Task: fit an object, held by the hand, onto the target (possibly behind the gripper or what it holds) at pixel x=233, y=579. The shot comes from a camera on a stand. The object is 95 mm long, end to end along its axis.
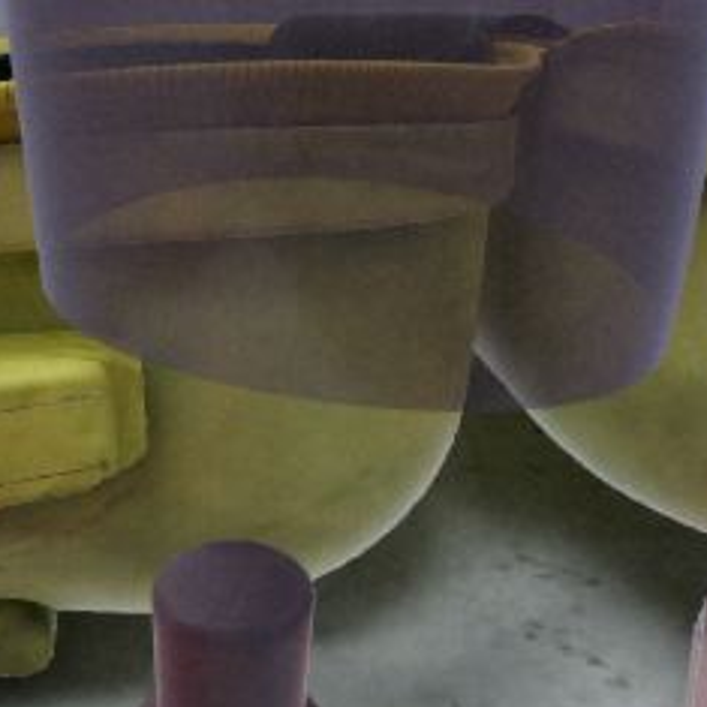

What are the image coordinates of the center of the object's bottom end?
(358, 258)
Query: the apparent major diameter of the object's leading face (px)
627
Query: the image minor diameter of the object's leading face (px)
223
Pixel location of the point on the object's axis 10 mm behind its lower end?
(362, 139)
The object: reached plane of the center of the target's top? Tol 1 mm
No
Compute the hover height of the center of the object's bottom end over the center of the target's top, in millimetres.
31.2
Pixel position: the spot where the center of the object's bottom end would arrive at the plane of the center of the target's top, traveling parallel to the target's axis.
(338, 574)
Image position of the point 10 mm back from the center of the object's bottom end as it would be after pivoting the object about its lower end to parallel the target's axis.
(360, 138)
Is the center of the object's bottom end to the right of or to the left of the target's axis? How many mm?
10.1 mm right
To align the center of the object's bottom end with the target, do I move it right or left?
Left
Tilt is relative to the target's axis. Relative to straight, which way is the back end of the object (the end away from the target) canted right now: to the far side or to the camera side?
Camera side
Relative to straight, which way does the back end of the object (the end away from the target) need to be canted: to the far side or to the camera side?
Far side
